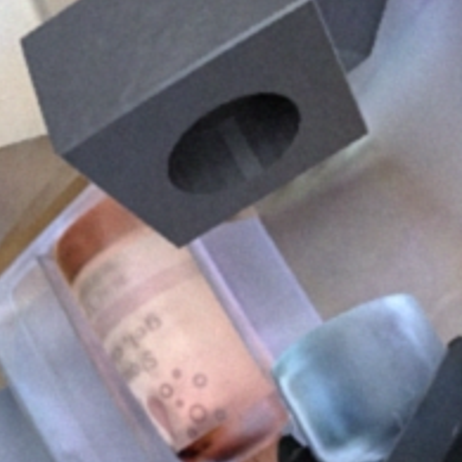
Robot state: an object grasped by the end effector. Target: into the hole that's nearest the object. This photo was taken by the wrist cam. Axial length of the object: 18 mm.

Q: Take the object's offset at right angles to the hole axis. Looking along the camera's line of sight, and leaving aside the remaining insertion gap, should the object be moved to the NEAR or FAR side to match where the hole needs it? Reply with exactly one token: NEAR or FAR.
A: FAR
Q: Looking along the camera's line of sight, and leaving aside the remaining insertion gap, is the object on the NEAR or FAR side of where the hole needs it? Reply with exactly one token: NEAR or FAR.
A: NEAR
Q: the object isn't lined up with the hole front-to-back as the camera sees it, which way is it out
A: forward, toward the camera
